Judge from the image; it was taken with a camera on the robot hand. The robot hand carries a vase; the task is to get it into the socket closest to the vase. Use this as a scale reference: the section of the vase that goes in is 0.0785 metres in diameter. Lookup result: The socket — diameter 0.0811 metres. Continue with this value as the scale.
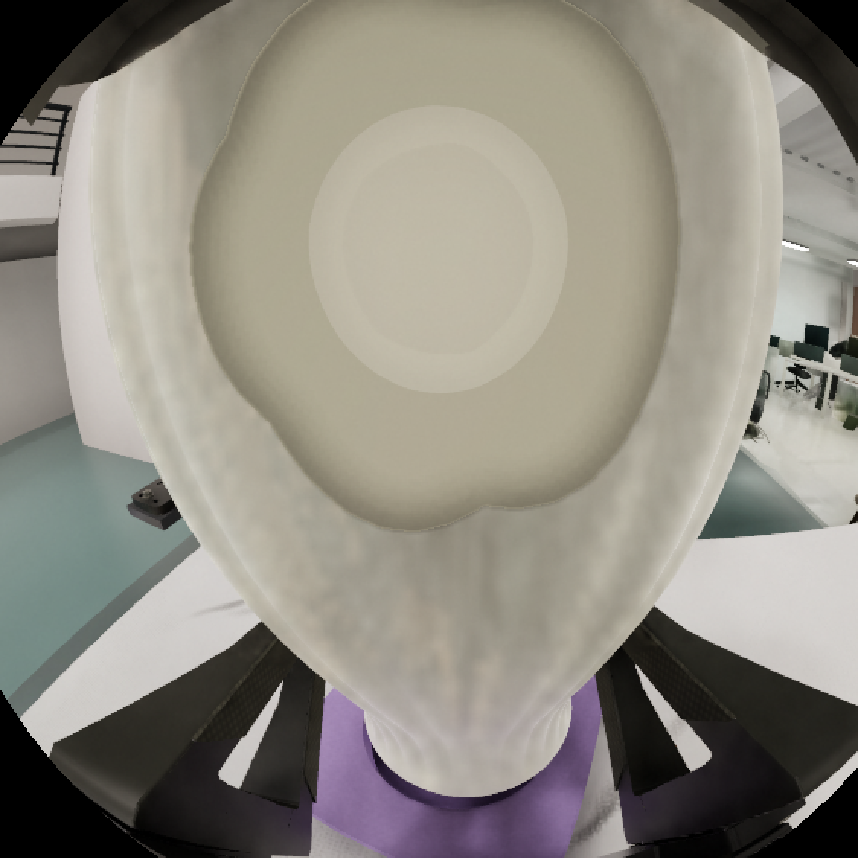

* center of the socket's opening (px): (458, 723)
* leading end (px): (467, 703)
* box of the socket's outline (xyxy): [362, 651, 555, 808]
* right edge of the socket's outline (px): (553, 711)
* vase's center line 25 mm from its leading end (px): (465, 677)
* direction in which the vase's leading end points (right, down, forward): [0.05, 0.92, 0.39]
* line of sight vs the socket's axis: 23.2°
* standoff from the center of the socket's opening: 20.2 mm
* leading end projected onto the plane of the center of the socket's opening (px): (468, 722)
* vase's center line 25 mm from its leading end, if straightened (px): (466, 673)
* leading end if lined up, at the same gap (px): (456, 704)
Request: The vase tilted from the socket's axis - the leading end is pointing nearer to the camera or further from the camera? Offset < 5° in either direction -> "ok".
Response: ok
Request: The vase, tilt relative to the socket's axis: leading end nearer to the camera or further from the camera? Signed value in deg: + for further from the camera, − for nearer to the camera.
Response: 3.9
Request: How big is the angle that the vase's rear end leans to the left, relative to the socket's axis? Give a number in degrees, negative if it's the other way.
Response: 0.6
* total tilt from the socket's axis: 3.9°
